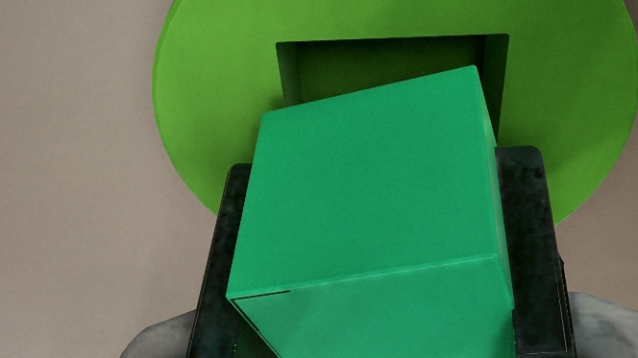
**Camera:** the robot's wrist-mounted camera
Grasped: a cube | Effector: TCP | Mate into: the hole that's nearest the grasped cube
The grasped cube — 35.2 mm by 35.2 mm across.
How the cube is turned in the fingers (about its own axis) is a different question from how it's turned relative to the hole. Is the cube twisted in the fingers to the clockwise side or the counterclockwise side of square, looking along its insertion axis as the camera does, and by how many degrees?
the counterclockwise side, 9 degrees

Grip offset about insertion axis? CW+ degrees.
-9°

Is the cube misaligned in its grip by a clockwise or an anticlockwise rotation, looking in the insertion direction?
Anticlockwise

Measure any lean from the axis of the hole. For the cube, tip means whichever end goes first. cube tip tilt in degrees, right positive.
2

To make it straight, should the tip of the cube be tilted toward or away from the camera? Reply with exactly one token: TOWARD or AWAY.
AWAY

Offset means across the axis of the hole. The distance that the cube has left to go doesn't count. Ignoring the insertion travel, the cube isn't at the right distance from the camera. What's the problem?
It's too far from the camera.

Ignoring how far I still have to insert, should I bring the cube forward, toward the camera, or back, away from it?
I should bring it forward.

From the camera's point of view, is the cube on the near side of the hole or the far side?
The far side.

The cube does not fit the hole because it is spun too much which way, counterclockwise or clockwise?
counterclockwise
